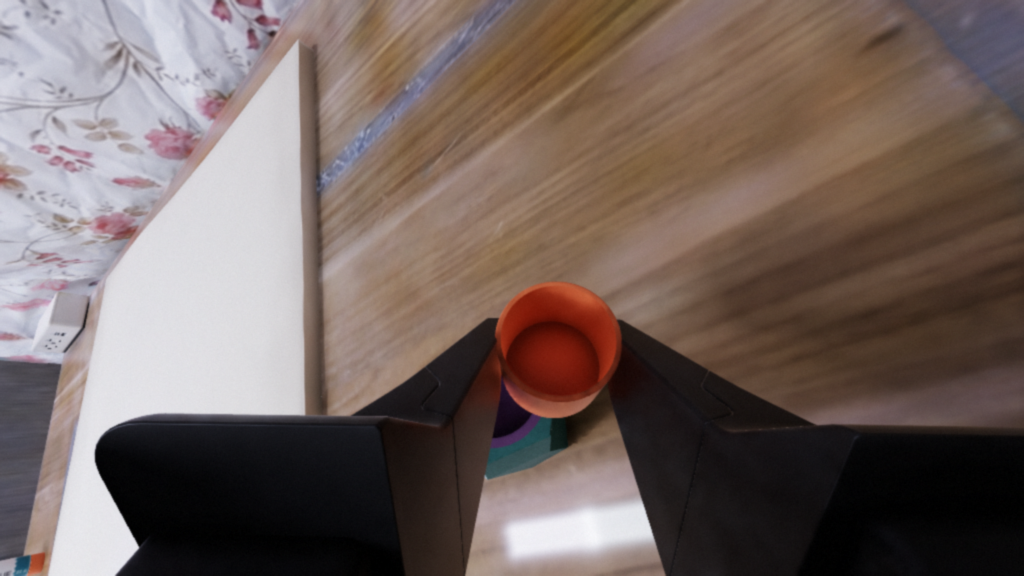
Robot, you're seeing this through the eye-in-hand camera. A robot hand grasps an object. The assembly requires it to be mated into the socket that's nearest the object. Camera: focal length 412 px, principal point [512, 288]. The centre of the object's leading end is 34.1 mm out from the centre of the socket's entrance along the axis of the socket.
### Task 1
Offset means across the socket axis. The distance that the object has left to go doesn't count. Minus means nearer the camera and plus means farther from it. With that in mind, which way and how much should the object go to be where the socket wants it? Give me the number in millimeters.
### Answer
+7.7 mm
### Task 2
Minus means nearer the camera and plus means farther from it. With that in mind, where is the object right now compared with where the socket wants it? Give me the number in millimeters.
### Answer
-7.7 mm
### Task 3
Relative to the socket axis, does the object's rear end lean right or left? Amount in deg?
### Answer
right, 1°
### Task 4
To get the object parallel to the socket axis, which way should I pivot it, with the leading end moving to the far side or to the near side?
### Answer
near side
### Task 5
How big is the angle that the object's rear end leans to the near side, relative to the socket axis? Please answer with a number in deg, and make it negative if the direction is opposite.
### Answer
9
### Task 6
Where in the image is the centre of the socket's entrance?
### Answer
[492, 392]
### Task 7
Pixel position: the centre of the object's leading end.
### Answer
[551, 366]
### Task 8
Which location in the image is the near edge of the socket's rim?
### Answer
[496, 437]
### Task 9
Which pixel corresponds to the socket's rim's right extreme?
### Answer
[536, 387]
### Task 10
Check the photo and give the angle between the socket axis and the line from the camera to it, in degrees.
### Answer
22°
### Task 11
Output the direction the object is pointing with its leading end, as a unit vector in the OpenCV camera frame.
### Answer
[0.03, 0.44, 0.90]
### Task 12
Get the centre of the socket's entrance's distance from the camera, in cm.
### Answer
15.3 cm
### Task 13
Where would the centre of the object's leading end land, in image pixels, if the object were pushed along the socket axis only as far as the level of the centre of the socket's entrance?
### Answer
[549, 407]
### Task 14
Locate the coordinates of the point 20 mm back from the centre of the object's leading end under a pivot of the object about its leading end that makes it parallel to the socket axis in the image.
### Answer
[553, 332]
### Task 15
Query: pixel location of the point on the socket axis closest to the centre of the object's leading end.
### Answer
[481, 349]
